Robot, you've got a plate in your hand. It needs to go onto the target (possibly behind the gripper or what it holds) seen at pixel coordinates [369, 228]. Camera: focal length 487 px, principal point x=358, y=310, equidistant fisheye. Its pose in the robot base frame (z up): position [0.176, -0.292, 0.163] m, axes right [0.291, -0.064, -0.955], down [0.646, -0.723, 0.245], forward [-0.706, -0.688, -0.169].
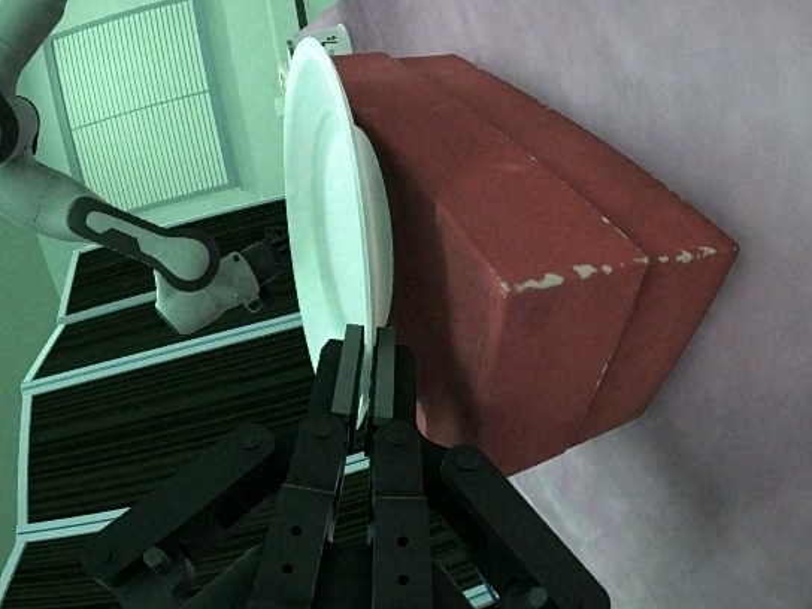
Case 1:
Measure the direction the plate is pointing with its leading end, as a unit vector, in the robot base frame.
[0.03, -0.12, -0.99]
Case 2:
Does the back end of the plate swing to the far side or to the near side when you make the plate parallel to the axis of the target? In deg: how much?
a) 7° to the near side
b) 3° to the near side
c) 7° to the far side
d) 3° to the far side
d
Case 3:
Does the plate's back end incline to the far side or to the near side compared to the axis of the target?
Near side
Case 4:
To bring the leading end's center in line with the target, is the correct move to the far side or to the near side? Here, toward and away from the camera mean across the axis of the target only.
Far side
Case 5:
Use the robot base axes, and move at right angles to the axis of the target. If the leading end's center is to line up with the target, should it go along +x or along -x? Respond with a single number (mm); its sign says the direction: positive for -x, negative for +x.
+12.7
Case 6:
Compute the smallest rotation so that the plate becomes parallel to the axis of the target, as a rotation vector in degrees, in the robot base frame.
[7, 2, 0]
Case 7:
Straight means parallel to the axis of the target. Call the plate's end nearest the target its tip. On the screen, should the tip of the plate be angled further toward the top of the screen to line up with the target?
Yes
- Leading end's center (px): x=357, y=231
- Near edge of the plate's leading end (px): x=391, y=225
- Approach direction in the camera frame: [0.95, -0.25, 0.17]
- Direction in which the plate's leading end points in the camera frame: [0.96, -0.14, 0.23]
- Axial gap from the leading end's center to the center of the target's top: 9.3 mm
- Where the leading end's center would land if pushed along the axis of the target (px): x=376, y=227
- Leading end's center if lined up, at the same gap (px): x=351, y=232
